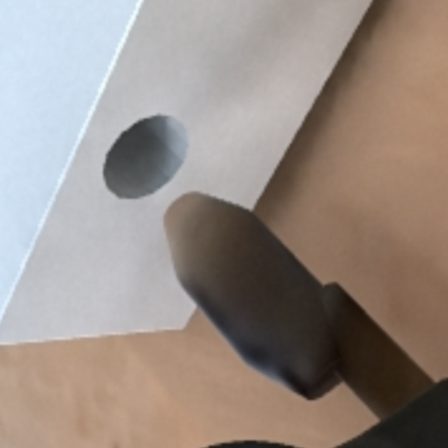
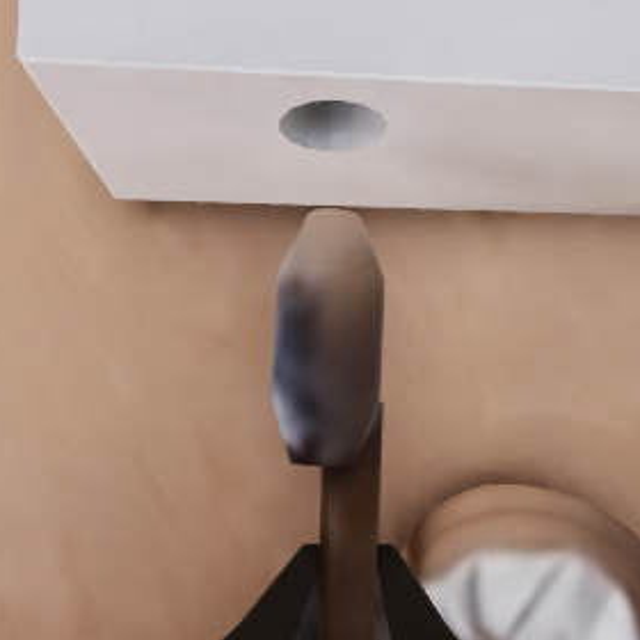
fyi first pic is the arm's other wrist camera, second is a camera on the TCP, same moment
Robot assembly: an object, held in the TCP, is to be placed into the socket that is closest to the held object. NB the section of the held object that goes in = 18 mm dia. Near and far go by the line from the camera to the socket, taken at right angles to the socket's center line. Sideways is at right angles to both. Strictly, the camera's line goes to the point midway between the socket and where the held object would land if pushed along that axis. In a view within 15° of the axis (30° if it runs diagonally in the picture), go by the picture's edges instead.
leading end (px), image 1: [183, 211]
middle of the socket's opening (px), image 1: [147, 158]
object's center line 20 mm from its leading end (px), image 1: [252, 285]
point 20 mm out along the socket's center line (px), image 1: [207, 220]
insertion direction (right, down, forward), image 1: [-0.63, -0.64, 0.45]
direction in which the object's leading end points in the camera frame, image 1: [-0.63, -0.66, 0.42]
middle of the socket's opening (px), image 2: [333, 127]
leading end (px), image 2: [333, 217]
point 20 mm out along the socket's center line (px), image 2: [333, 239]
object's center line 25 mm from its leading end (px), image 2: [328, 365]
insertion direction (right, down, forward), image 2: [0.00, -1.00, 0.10]
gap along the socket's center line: 17.4 mm
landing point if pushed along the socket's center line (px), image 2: [333, 117]
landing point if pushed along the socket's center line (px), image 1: [131, 157]
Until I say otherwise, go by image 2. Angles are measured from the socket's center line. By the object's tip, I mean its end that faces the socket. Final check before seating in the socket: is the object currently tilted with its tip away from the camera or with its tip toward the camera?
It is tilted with its tip 2° toward the camera.
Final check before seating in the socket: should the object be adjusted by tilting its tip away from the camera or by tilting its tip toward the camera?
It should be adjusted by tilting its tip 2° away from the camera.
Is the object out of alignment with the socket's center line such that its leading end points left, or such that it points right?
right
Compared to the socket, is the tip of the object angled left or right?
Right.
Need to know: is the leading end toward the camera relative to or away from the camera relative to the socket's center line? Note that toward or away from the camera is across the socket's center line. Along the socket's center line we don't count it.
toward
